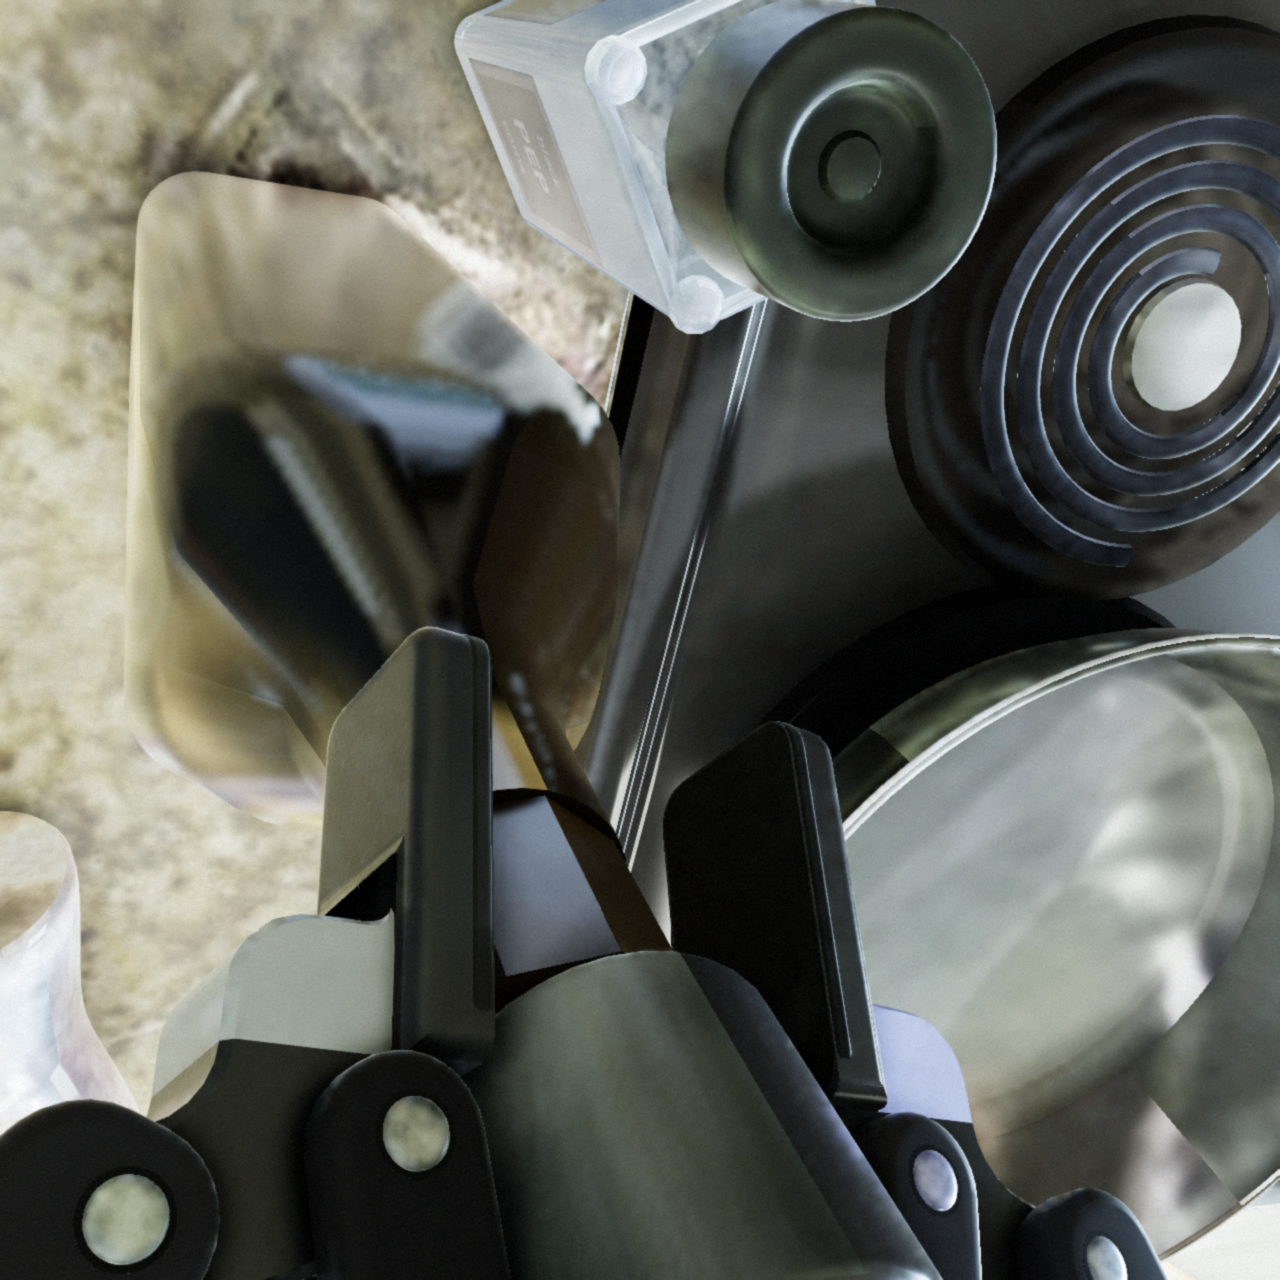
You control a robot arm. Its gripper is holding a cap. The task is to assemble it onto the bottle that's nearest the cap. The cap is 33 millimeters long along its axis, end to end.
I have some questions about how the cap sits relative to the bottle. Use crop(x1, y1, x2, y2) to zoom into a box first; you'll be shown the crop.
crop(320, 640, 960, 1280)
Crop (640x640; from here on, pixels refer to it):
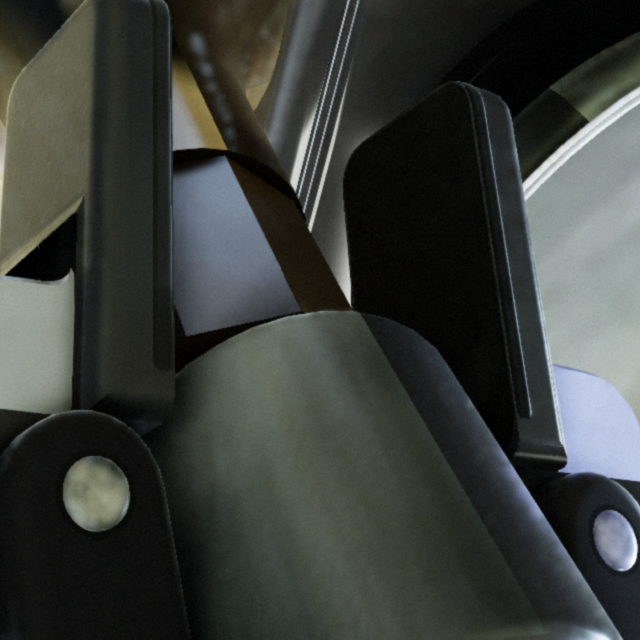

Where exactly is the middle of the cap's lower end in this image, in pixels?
[283, 447]

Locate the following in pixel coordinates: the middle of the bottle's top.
[248, 432]

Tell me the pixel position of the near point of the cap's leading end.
[234, 324]

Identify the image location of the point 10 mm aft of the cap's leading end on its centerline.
[325, 539]

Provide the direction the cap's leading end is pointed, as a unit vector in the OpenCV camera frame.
[-0.35, -0.45, 0.82]

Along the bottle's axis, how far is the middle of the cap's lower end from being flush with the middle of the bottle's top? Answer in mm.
3.1 mm

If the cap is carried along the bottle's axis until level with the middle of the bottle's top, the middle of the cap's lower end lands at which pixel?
[272, 422]

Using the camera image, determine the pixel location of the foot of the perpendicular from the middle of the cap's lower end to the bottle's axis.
[258, 458]

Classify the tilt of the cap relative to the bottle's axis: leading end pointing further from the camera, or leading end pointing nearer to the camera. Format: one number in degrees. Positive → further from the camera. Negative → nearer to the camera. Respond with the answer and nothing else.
-3

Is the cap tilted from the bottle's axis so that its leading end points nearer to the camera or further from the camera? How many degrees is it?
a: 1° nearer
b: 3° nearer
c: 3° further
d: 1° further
b

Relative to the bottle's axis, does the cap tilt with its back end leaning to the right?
yes

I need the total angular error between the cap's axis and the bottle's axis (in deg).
3
